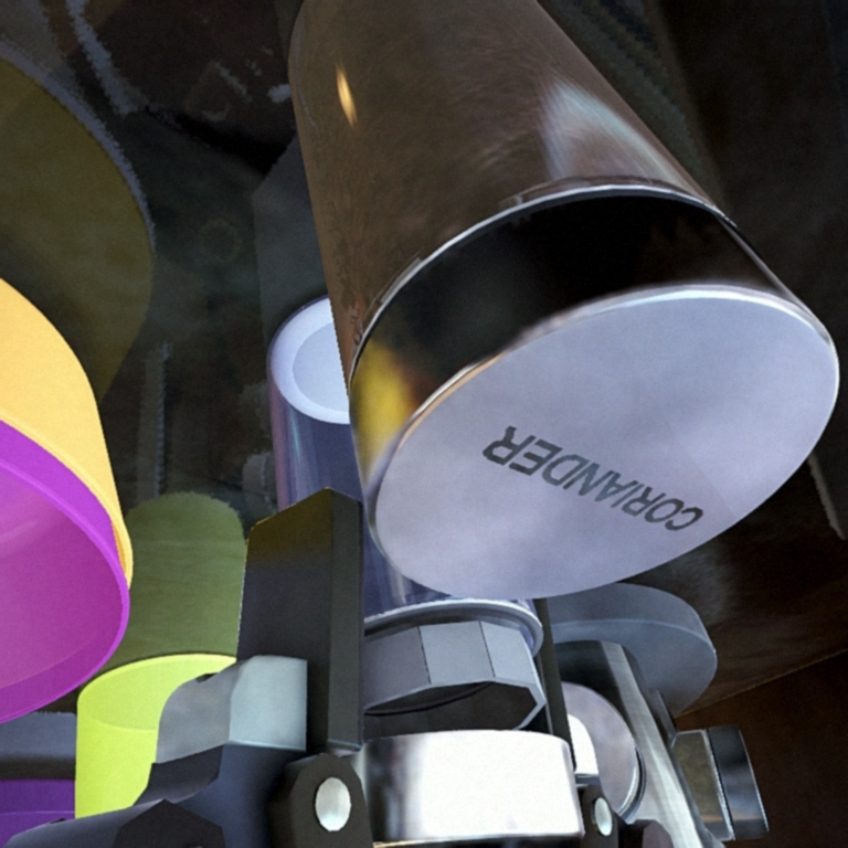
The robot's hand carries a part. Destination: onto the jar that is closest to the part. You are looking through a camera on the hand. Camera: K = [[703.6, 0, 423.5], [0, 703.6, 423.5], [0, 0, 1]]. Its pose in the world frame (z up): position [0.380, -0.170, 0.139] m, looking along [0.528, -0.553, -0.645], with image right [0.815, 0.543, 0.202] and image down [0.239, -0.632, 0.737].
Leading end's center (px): x=429, y=761
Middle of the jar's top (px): x=433, y=728
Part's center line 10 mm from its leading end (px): x=435, y=835
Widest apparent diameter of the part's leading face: 281 px
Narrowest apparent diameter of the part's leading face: 51 px
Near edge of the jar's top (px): x=425, y=685
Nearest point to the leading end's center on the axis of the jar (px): x=440, y=758

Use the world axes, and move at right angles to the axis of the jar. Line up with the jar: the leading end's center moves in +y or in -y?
+y

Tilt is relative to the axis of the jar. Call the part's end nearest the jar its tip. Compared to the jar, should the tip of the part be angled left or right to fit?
Left.

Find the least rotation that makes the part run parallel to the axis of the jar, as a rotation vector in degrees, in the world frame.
[-9, 2, 0]

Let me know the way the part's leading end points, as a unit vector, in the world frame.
[0.04, 0.16, -0.99]

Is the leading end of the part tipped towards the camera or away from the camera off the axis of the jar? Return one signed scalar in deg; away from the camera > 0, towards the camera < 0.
-6

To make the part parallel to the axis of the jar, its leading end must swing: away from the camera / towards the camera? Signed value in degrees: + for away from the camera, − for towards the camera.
6

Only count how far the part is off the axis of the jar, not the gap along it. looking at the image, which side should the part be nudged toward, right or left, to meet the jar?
right

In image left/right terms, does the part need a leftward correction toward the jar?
No
